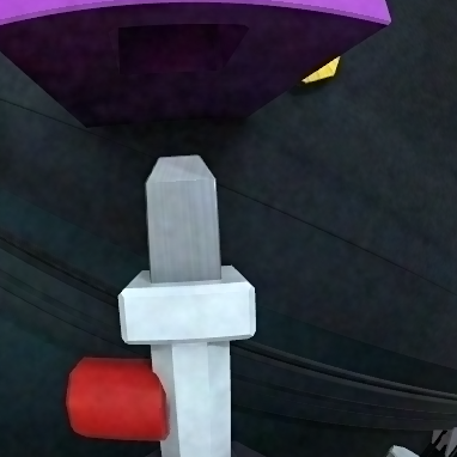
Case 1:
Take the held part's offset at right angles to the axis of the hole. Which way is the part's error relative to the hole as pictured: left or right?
Left
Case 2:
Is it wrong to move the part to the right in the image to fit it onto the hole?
No
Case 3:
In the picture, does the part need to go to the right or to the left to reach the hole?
It needs to go to the right.
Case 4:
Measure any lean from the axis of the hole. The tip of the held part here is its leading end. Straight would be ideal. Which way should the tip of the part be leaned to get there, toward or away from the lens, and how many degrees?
Toward the lens, 7°
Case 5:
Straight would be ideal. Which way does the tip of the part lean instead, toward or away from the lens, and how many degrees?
Away from the lens, 7°
